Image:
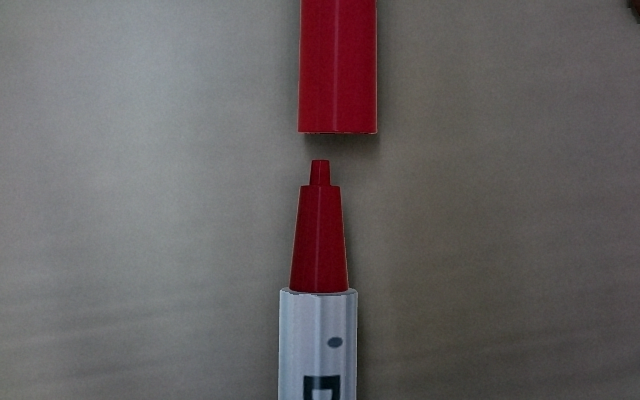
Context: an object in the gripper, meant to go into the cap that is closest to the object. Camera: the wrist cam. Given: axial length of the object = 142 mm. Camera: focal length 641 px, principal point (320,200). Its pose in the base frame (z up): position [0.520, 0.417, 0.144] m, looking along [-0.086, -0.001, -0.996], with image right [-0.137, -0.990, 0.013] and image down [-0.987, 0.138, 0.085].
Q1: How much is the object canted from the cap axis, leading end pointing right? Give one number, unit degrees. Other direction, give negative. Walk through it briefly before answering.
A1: Leading end at (320,160)
30 mm back along its center line: (318,311)
If it were straight, that would be at (319,308)
The difference has a component of 0.7 px left
At about 4.99 px/mm, that's 0.7 / 4.99 = 0.1 mm
Its rear end leans asin(0.1 / 30) = 0° that way
Answer: 0
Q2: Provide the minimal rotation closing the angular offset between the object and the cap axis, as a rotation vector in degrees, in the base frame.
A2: [-1, -6, 0]
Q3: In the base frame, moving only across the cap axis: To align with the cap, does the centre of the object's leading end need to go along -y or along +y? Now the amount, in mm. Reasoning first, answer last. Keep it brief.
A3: Move right ≈ 3.4 mm, along [-0.14, -0.99, 0.03]
Move farther from the camera ≈ 7.5 mm, along [0.00, -0.03, -1.00]
y: 3.4 × -0.99 + 7.5 × -0.03 = -3.6 mm
Answer: 3.6 mm -y
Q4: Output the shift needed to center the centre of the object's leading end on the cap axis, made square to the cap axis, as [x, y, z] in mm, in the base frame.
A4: [-0.5, -3.5, -7.5]
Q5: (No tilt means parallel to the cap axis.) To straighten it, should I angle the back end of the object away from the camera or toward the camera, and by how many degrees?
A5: Away from the camera, 6 degrees
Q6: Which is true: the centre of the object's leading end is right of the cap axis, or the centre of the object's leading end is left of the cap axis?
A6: left
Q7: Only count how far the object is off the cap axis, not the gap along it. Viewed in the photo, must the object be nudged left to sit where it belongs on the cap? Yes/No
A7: No
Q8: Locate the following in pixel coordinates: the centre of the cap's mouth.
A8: (337,133)
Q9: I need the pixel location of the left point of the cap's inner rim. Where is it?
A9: (302,132)
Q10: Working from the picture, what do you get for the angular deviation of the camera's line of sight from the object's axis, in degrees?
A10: 86
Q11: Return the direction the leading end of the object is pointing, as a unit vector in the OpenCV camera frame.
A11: [0.01, -1.00, 0.02]
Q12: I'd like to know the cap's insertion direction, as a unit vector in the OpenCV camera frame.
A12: [0.01, -1.00, -0.09]
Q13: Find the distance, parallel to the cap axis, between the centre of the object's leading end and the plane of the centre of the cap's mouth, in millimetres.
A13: 5.5 mm
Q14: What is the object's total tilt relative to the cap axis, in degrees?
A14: 6
